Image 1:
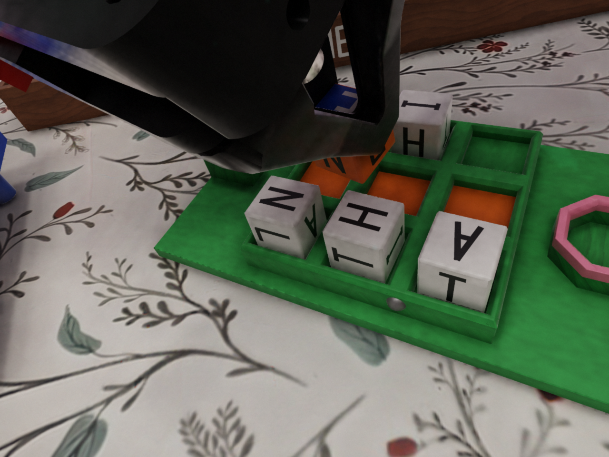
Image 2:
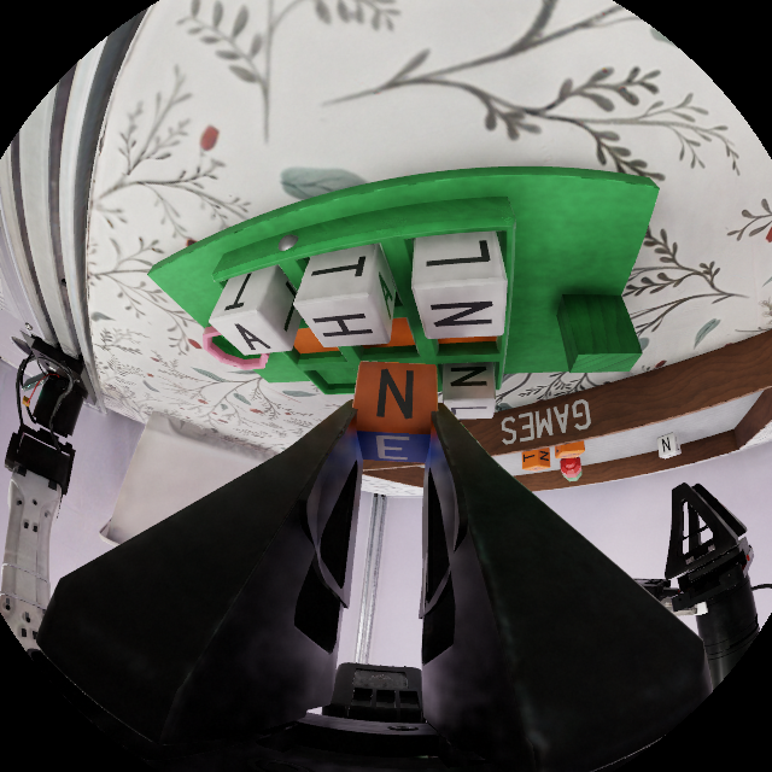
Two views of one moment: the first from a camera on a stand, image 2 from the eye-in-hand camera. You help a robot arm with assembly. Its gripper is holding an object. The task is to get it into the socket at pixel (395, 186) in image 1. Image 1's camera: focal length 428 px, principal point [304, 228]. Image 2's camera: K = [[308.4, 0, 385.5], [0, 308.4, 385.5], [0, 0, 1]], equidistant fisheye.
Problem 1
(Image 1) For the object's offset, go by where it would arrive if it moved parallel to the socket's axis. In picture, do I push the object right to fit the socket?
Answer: Yes
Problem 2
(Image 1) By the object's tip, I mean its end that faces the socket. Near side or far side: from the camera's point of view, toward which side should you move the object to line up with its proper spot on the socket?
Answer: Far side
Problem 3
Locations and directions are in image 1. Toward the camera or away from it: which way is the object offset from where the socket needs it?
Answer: Toward
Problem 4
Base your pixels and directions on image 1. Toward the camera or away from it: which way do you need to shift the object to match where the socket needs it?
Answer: Away
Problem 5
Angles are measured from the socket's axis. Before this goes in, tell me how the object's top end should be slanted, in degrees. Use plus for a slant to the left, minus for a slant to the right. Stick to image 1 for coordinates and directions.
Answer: -7°
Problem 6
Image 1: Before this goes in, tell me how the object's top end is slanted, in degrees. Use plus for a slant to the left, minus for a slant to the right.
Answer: +7°
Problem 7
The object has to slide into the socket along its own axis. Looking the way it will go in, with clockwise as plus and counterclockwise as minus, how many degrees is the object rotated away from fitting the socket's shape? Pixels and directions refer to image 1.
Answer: +13°
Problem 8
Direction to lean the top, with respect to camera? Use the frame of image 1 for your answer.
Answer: Away from the camera.
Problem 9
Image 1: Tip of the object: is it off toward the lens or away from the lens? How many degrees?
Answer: Away from the lens, 7°
